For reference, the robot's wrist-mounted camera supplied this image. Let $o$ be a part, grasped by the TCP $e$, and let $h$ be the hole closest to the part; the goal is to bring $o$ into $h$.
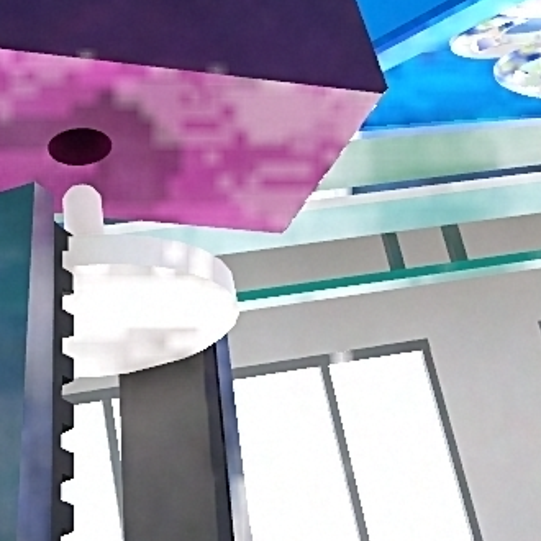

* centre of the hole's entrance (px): [79, 147]
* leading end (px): [81, 190]
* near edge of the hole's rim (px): [78, 128]
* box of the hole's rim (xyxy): [47, 128, 111, 165]
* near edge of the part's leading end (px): [80, 181]
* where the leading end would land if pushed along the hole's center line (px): [80, 184]
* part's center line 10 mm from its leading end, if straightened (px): [86, 267]
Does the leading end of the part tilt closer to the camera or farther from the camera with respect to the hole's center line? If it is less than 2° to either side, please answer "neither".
closer
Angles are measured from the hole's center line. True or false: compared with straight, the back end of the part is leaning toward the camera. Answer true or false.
false
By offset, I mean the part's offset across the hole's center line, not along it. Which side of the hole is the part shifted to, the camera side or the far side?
The far side, 7.8 mm.
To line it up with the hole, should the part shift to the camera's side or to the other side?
the camera's side
